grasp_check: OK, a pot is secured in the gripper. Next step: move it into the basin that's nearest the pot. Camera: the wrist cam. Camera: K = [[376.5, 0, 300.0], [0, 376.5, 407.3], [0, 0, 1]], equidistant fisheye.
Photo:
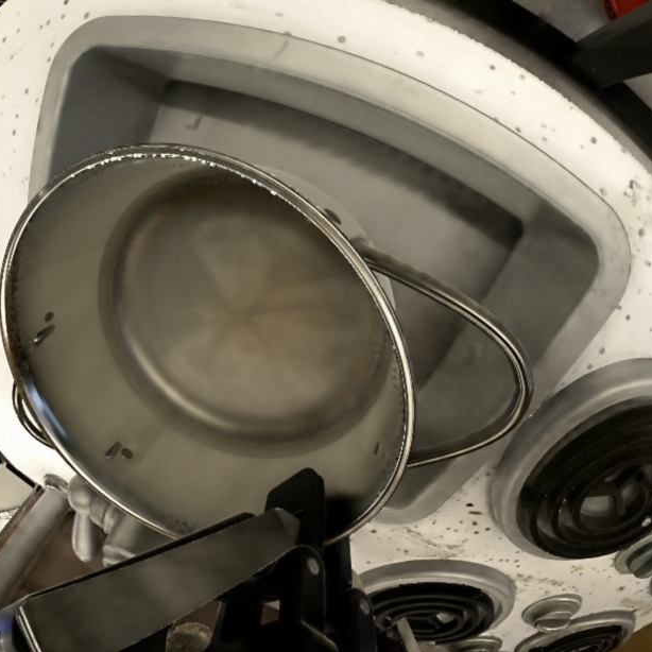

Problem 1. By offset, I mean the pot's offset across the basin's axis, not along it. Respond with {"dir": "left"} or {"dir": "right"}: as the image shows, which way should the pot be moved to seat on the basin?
{"dir": "right"}
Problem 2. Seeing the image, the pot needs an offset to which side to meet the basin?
The right
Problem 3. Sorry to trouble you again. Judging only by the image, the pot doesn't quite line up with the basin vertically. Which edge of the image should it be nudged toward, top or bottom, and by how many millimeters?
Top, 12 mm
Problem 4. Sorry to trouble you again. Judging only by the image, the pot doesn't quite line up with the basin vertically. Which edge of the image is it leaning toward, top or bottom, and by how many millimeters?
Bottom, 12 mm
